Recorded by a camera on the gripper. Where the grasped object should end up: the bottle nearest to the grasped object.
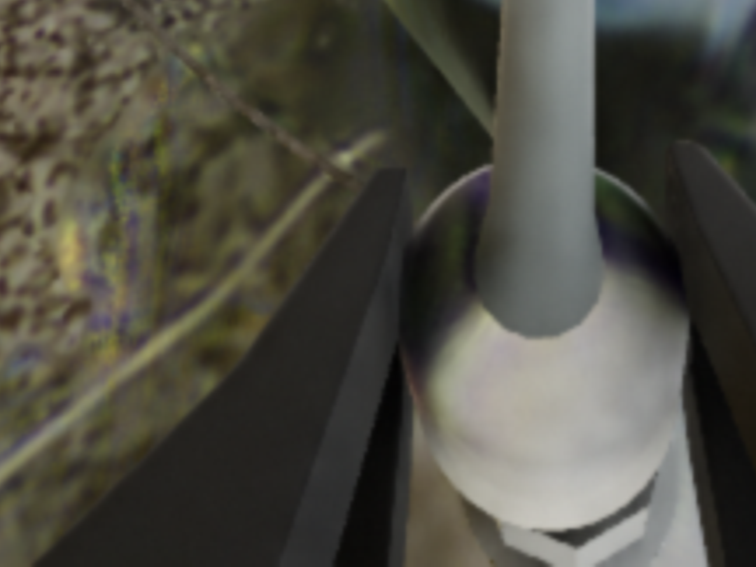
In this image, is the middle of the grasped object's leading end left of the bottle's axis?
Yes

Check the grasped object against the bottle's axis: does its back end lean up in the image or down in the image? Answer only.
Up

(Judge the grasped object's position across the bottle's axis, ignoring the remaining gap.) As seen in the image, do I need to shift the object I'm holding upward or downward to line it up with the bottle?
downward

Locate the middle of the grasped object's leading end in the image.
(545, 373)

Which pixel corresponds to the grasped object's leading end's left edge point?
(414, 376)

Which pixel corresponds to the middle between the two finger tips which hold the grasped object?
(537, 208)

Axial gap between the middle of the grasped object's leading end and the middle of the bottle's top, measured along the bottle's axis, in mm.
Hard to tell when looking along the axis: probably 0 to 13 mm. A side view would settle it.

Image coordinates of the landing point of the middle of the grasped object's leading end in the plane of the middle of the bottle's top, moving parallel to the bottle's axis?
(547, 396)
